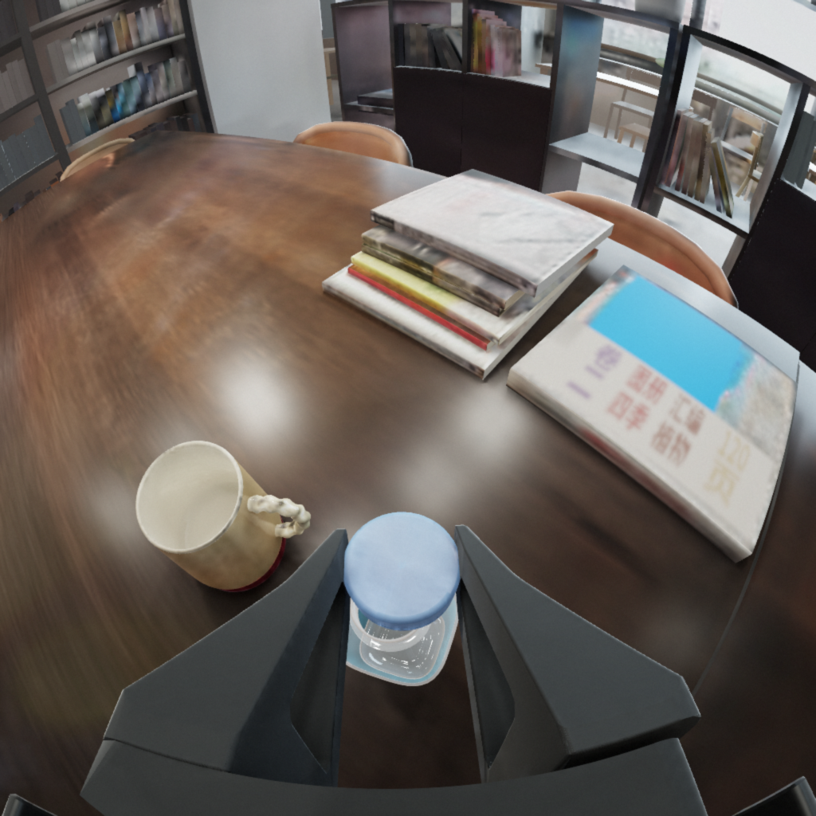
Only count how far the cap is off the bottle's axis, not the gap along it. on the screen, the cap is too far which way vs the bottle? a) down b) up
b
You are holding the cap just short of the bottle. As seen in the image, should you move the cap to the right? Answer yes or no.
No
